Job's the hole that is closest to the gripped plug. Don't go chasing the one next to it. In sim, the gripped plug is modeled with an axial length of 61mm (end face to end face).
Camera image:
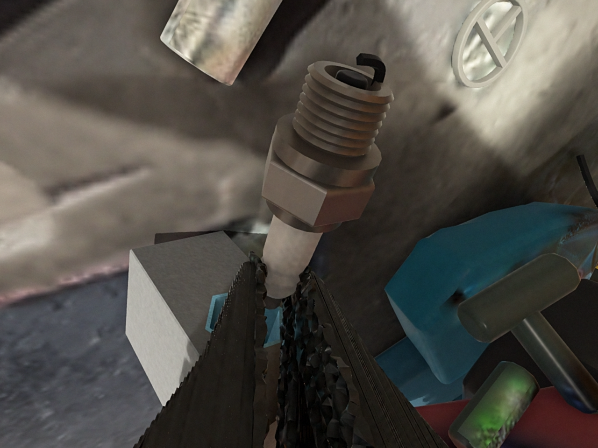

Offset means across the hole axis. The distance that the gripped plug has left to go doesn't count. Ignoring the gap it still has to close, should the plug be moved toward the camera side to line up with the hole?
No

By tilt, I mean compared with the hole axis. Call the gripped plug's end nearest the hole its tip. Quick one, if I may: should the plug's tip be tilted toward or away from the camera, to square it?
Toward

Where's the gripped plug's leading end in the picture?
x=269, y=301

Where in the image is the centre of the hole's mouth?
x=246, y=317

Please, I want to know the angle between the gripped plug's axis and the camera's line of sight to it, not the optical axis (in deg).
38°

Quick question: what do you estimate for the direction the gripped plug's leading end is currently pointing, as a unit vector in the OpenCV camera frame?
[-0.28, 0.73, 0.62]

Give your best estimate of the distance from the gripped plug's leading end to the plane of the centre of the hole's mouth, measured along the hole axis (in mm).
23.8 mm

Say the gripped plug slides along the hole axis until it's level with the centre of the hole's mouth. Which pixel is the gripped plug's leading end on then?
x=249, y=359

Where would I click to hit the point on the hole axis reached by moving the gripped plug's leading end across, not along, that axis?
x=263, y=262

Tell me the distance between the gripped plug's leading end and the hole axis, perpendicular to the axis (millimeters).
15.6 mm
